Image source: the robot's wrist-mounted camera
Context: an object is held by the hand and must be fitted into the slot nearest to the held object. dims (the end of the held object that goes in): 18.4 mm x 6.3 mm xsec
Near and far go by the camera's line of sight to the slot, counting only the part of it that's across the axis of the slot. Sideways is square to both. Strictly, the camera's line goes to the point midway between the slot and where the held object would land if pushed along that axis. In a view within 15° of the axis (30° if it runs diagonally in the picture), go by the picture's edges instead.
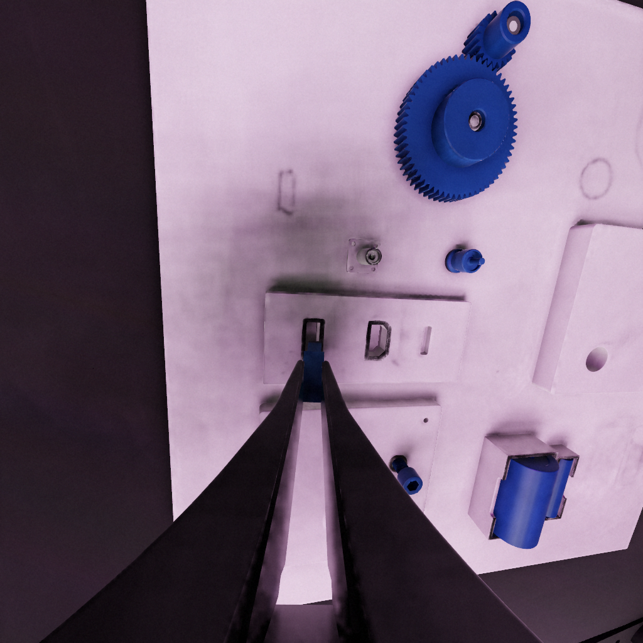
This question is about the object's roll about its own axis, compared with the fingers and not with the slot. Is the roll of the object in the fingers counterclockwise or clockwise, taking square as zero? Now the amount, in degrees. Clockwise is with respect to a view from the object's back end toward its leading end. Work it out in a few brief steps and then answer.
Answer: Across its leading end, its midline runs from [308, 356] to [320, 357]
Square in the fingers, that would run from [308, 356] to [320, 357]
So it's rolled about 0°
Answer: 0 degrees

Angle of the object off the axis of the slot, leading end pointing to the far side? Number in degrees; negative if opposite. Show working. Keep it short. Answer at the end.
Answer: Leading end at [314, 356]
20 mm back along its center line: [312, 382]
If it were straight, that would be at [321, 372]
The difference has a component of 6.0 px to the far side
At about 2.11 px/mm, that's 6.0 / 2.11 = 2.8 mm
Its back end leans asin(2.8 / 20) = 8° that way, so its leading end points to the near side
Answer: -8

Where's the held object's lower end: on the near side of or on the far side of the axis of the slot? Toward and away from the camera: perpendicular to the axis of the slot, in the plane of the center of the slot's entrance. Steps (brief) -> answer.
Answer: Leading end at [314, 356], slot at [312, 340]
Gap along the axis ≈ 9.8 mm
Pushed straight in, it lands at [311, 350]
Its miss has a component of 9.0 px to the far side
Scale that way ≈ 1.78 px/mm
Offset = 9.0 / 1.78 = 5.1 mm
Answer: Far side

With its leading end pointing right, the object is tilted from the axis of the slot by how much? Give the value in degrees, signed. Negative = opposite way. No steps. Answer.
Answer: 16

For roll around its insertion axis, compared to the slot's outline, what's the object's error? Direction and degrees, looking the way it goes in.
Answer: Counterclockwise 3°

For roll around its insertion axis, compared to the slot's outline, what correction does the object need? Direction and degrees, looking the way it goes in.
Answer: Clockwise 3°
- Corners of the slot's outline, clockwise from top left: [306, 322], [320, 322], [318, 357], [304, 357]
